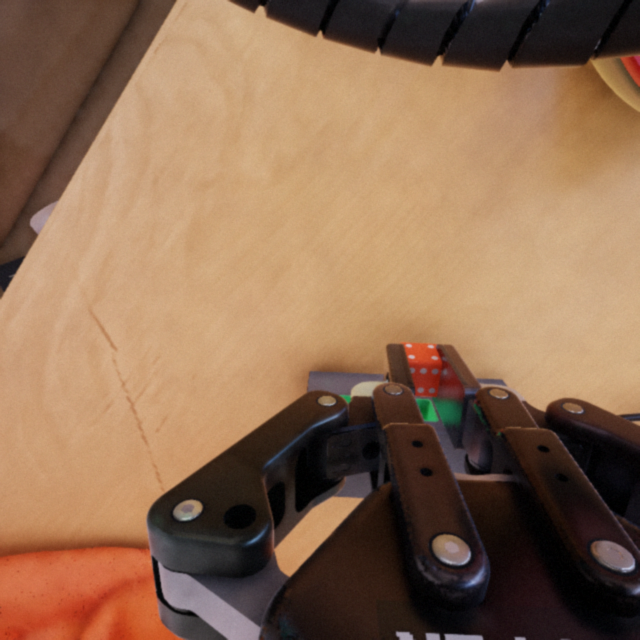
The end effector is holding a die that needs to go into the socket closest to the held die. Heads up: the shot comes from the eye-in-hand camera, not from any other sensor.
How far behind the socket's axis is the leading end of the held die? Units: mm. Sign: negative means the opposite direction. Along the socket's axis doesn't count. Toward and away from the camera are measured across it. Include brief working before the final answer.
Leading end at [416, 386], socket at [413, 409]
Gap along the axis ≈ 12.6 mm
Pushed straight in, it lands at [413, 414]
Its miss has a component of 5.7 px toward the viewer
Scale that way ≈ 1.26 px/mm
Offset = 5.7 / 1.26 = 4.5 mm
=> -4.5
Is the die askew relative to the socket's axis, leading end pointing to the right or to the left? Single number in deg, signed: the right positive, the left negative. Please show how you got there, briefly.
Leading end at [416, 386]
10 mm back along its center line: [419, 363]
If it were straight, that would be at [419, 362]
The difference has a component of 0.6 px to the right
At about 2.74 px/mm, that's 0.6 / 2.74 = 0.2 mm
Its back end leans asin(0.2 / 10) = 1° that way, so its leading end points to the left
=> -1
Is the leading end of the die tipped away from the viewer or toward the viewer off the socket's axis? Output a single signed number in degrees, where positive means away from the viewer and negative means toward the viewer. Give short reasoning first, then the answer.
Leading end at [416, 386]
10 mm back along its center line: [419, 363]
If it were straight, that would be at [419, 362]
The difference has a component of 1.3 px toward the viewer
At about 1.07 px/mm, that's 1.3 / 1.07 = 1.2 mm
Its back end leans asin(1.2 / 10) = 7° that way, so its leading end points away from the viewer
=> 7
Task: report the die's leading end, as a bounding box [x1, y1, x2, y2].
[394, 374, 440, 399]
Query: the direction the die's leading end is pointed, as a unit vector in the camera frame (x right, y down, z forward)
[-0.02, 0.90, 0.44]
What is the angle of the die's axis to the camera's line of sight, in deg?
56
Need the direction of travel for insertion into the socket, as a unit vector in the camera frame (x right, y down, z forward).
[-0.03, 0.94, 0.33]
